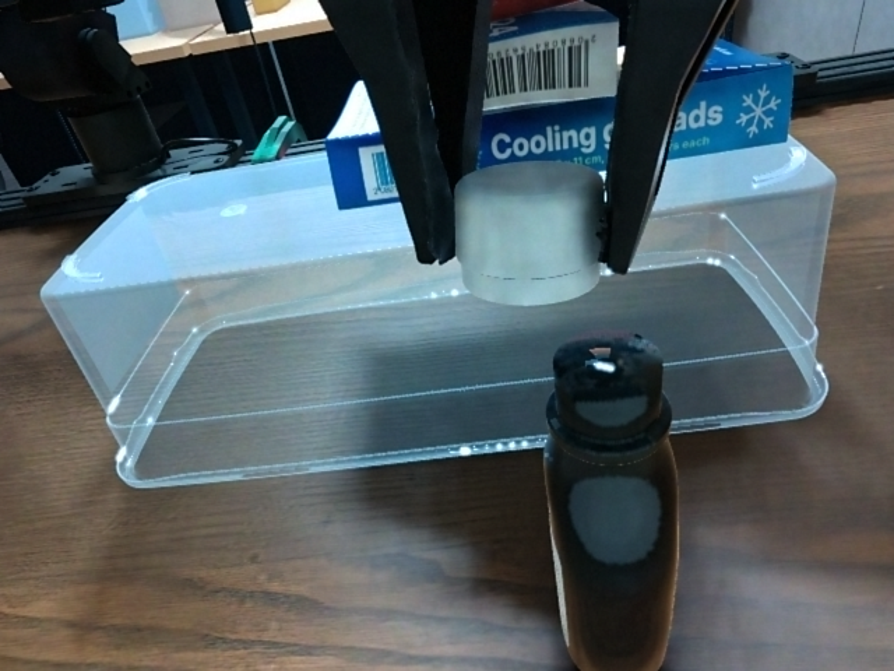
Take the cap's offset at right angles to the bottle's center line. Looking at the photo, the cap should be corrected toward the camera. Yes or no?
Yes
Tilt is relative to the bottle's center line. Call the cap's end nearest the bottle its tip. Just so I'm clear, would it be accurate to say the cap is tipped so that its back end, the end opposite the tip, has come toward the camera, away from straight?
No
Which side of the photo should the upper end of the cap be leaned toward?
The left.
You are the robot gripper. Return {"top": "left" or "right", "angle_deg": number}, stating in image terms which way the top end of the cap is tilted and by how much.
{"top": "right", "angle_deg": 3}
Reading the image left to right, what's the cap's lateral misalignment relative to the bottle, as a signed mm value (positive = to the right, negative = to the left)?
-15.5 mm
